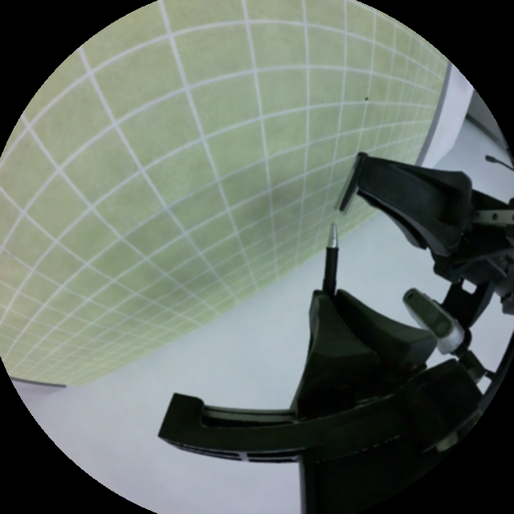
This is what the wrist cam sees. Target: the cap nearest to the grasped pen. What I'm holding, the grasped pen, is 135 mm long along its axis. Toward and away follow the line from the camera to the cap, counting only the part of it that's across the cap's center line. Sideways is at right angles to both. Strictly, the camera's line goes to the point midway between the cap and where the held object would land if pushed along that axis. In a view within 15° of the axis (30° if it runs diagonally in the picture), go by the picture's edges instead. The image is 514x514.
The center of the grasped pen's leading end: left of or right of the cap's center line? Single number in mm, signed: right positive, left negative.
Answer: -0.4
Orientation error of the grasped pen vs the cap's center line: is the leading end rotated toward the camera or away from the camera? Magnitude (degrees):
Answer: Hard to tell from this view: somewhere between 14° toward and 15° away. I'd look again from closer, or from another side.
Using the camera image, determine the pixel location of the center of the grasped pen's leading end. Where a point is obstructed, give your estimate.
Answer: [333, 222]
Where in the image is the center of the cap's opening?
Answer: [339, 212]
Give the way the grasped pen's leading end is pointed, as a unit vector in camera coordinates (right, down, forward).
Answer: [0.02, -0.99, -0.14]
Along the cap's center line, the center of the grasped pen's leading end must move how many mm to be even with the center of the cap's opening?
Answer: 8.0 mm
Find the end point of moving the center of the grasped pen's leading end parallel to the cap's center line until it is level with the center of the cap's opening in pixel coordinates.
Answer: [338, 211]
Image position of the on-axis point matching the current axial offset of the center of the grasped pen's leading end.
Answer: [334, 223]
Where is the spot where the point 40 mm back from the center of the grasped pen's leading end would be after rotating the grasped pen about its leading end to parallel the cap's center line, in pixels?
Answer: [305, 276]
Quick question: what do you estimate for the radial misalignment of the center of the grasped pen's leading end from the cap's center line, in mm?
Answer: 0.4 mm
